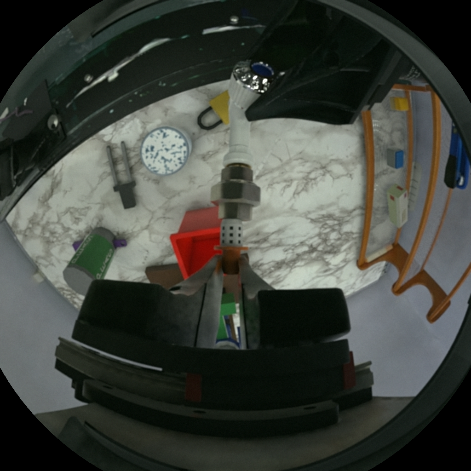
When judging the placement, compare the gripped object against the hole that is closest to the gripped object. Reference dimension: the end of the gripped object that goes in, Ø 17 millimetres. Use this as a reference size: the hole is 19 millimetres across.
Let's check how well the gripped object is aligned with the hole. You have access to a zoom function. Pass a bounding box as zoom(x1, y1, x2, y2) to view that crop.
zoom(180, 190, 280, 290)
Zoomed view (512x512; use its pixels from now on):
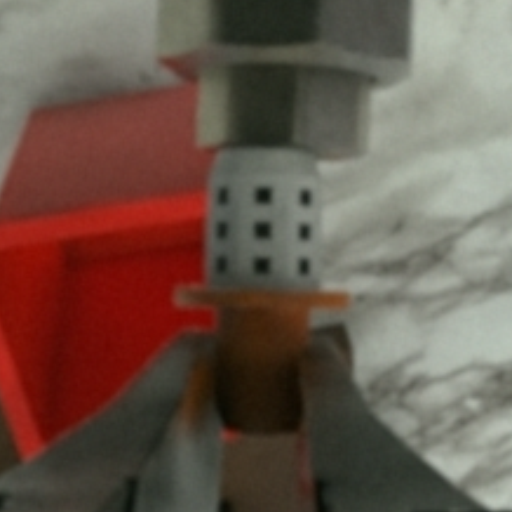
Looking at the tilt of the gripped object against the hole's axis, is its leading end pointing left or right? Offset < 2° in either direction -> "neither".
neither
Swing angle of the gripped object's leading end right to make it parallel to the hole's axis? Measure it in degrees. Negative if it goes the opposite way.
1.1
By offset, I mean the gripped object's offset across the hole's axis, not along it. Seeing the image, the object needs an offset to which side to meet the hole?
The right
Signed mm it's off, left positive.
2.6 mm
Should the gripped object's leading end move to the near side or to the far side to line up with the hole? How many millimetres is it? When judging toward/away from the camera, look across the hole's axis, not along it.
Hard to tell from this view: somewhere between 0.0 mm and 22.0 mm to the far side. A closer look or another angle would help.
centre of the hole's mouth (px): [283, 155]
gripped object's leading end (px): [266, 154]
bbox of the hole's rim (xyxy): [223, 150, 343, 159]
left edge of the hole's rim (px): [223, 152]
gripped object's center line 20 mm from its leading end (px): [263, 286]
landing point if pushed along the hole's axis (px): [266, 151]
